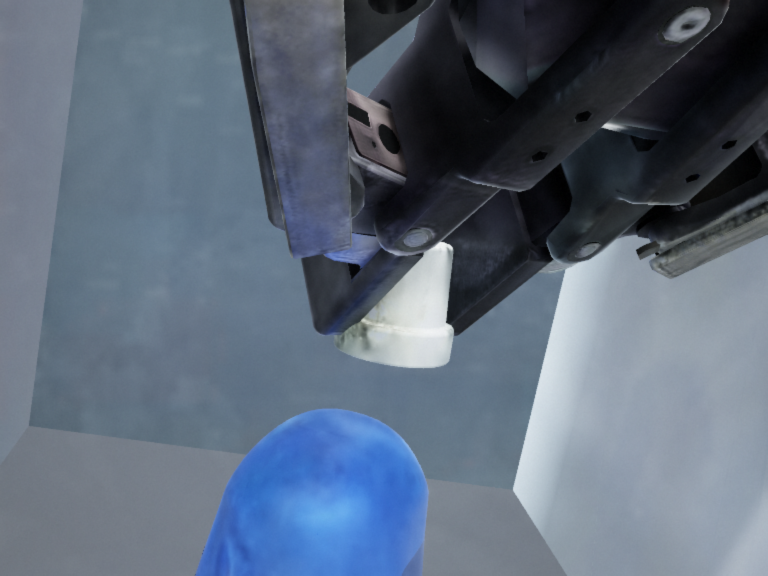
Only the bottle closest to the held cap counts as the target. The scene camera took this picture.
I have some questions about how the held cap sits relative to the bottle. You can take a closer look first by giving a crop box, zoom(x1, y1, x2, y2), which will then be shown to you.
zoom(250, 200, 520, 470)
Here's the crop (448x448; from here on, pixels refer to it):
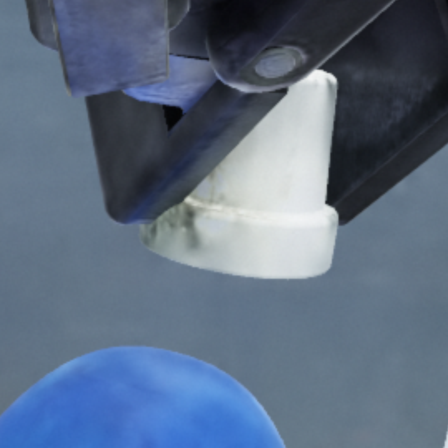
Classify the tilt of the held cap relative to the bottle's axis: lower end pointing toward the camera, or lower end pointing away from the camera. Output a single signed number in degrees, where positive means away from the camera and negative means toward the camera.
-2
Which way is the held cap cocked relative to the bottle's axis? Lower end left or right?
Right
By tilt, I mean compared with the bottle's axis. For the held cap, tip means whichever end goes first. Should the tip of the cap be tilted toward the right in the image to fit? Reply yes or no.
no
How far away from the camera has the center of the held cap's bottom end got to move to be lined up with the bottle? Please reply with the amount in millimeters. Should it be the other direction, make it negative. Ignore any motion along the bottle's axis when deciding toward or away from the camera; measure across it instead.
-9.0
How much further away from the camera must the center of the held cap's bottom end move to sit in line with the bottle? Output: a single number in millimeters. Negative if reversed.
-9.0
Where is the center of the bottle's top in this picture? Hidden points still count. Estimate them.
(153, 361)
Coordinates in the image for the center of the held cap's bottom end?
(234, 252)
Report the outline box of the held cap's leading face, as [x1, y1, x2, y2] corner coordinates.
[138, 227, 330, 280]
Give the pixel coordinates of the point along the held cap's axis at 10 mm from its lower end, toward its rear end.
(245, 177)
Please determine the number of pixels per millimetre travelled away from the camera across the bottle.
2.7
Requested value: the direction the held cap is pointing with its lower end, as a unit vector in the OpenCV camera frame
[-0.15, 0.98, 0.16]
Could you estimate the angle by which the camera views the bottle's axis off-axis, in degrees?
71
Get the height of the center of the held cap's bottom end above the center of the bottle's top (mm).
13.7
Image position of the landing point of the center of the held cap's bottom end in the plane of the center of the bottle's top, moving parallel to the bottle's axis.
(214, 350)
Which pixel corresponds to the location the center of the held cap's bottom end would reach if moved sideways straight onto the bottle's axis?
(172, 258)
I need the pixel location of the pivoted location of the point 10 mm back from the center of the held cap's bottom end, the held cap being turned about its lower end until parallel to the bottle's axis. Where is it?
(248, 178)
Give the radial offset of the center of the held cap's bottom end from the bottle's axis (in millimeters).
11.8
